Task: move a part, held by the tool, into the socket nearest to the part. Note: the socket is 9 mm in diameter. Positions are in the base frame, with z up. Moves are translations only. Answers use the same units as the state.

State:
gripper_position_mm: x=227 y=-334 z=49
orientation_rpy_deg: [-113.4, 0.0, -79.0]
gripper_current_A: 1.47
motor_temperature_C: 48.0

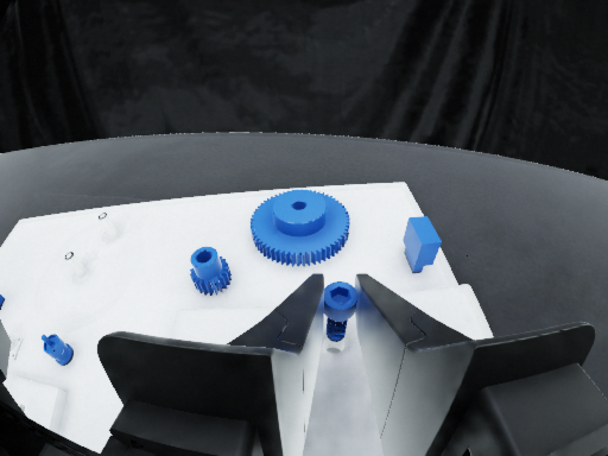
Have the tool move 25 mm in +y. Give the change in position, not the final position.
x=0 y=25 z=0

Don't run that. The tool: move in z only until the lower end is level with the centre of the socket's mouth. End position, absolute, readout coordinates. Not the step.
x=227 y=-334 z=43

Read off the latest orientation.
[-113.4, 0.0, -79.0]
